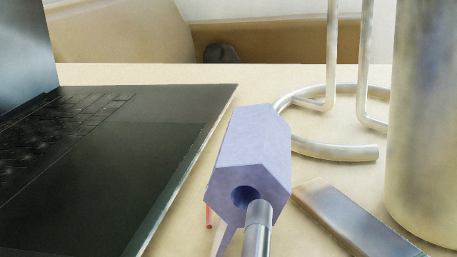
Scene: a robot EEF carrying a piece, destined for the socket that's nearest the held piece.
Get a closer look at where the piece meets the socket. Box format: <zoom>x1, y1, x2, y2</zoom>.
<zoom>210, 137, 330, 257</zoom>
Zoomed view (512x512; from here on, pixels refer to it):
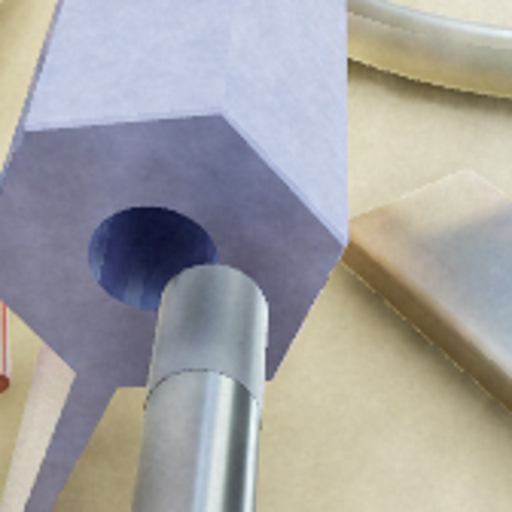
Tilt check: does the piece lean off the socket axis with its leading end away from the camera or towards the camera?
away
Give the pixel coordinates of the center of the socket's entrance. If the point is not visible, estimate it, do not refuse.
[152, 259]
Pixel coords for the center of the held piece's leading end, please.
[214, 302]
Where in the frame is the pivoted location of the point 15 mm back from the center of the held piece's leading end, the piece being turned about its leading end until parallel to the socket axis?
[200, 430]
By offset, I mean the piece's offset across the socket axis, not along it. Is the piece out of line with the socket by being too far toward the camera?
Yes
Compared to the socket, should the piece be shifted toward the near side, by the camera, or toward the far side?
Toward the far side, 2.1 mm.
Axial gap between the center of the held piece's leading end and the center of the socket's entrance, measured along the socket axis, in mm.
7.0 mm
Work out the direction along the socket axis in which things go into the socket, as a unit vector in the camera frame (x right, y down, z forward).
[0.15, -0.46, 0.87]
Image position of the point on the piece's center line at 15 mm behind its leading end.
[202, 415]
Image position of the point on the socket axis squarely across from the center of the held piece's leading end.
[144, 310]
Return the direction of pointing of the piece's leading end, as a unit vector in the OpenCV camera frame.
[0.14, -0.38, 0.92]
